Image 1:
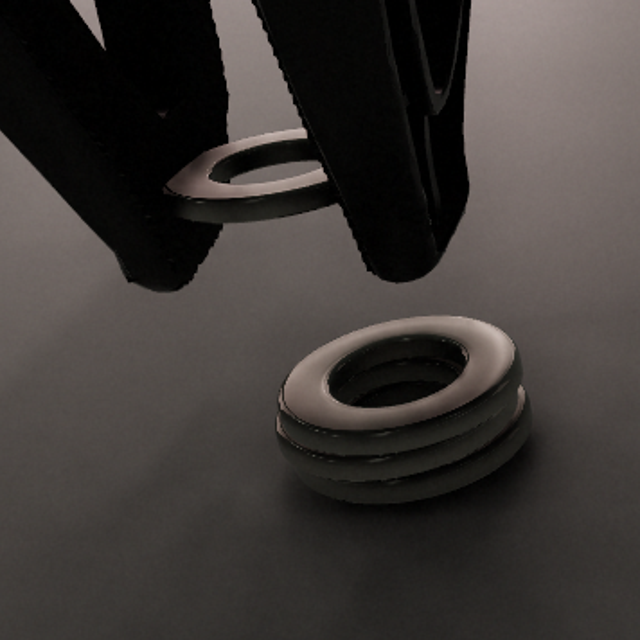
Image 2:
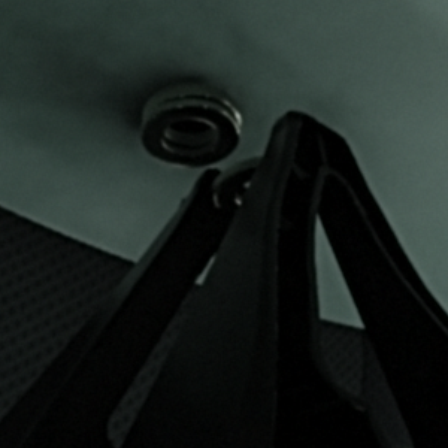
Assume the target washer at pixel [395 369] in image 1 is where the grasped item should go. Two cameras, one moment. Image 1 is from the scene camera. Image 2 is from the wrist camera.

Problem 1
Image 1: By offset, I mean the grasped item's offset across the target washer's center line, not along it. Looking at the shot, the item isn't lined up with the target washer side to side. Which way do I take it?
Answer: Right

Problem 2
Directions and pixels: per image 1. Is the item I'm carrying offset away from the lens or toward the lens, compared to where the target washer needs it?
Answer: It's offset away from the lens.

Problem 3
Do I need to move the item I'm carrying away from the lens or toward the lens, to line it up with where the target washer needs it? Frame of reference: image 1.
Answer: I need to move it toward the lens.

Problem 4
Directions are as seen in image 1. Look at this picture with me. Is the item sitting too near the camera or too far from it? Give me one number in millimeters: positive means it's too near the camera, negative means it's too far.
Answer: -12 mm

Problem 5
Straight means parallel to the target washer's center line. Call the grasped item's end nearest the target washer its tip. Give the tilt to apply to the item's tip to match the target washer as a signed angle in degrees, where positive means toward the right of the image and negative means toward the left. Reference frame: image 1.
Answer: +3°

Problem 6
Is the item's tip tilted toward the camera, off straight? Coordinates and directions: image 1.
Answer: Yes.

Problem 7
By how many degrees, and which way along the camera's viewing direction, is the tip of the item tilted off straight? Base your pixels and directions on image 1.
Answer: 3° toward the camera

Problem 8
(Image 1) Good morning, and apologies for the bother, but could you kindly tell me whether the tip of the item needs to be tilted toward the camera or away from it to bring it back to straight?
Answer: Away
